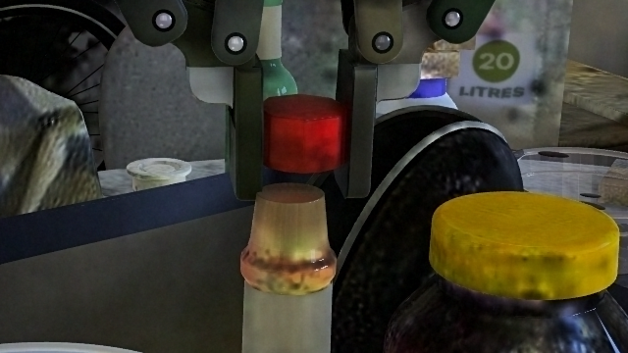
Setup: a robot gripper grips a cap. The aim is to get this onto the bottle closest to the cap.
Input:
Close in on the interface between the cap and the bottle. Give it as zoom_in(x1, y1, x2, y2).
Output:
zoom_in(200, 60, 370, 230)
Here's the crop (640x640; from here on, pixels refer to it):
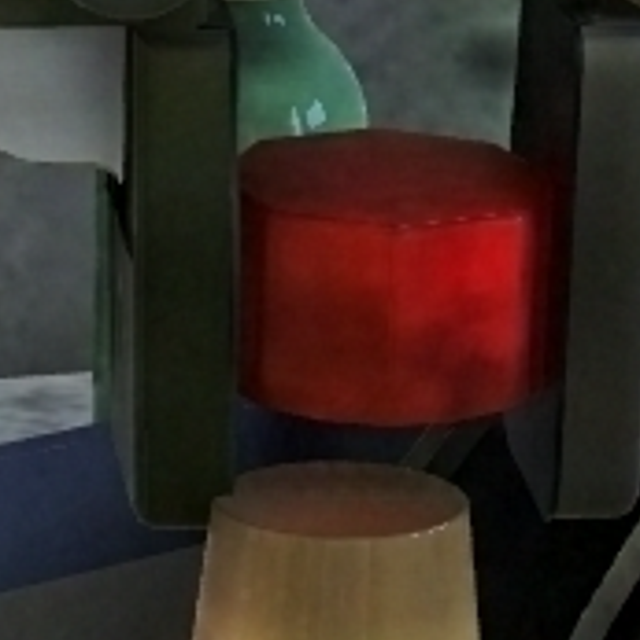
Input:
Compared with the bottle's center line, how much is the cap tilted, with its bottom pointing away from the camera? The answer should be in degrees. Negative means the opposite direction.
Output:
3.0
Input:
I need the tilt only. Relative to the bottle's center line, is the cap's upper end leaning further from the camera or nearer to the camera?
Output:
nearer
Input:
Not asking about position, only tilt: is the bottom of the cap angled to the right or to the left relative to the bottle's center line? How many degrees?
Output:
left, 0.6 degrees
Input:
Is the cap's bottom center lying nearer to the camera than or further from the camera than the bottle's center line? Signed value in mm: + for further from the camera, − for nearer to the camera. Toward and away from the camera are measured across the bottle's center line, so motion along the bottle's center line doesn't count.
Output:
9.2
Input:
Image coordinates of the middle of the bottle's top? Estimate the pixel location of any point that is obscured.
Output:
(340,497)
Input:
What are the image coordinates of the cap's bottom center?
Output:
(377,367)
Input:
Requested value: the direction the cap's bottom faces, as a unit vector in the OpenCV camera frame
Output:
[-0.04, 0.94, 0.34]
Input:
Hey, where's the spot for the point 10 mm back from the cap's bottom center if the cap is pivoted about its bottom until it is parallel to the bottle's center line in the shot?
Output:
(381,234)
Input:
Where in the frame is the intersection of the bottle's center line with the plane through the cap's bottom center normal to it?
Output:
(343,403)
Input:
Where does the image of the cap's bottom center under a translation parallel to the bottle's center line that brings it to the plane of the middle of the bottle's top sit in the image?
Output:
(375,460)
